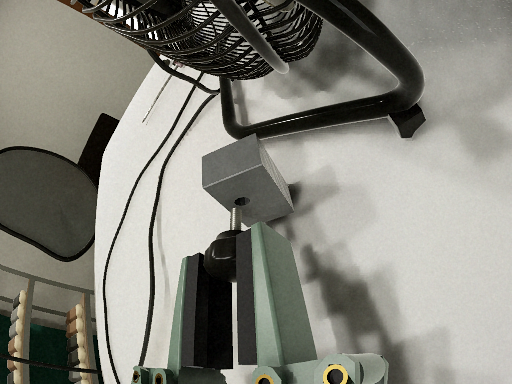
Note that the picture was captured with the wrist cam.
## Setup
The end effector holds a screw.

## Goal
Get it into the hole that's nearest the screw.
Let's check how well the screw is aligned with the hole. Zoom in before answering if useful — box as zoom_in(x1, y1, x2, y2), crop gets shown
zoom_in(180, 180, 290, 290)
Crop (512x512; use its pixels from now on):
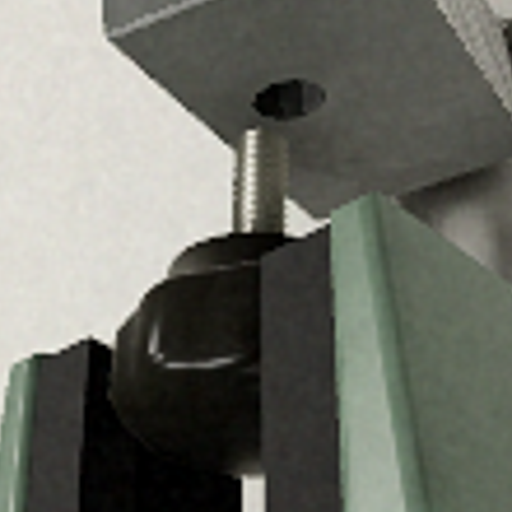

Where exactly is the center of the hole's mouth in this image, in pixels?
(289, 100)

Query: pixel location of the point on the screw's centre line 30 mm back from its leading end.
(255, 397)

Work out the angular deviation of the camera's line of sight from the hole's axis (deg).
57 degrees

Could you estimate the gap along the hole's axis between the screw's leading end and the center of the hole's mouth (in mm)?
1.6 mm

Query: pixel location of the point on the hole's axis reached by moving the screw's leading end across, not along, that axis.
(291, 113)

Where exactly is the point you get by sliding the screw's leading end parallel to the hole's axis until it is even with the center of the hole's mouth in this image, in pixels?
(259, 132)

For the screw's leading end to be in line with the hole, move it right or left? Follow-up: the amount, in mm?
Right, 3.6 mm

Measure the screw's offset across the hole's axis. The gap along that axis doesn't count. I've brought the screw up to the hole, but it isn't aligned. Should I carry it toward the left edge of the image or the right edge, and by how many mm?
The right edge, 3.6 mm

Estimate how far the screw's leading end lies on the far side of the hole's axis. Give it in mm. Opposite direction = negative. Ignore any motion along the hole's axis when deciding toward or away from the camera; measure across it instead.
5.8

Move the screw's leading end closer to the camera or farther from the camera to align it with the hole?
Closer

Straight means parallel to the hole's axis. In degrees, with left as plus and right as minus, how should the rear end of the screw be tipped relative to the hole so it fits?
-6°

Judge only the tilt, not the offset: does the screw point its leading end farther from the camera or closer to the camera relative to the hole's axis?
Farther

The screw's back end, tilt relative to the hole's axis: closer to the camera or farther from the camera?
Closer
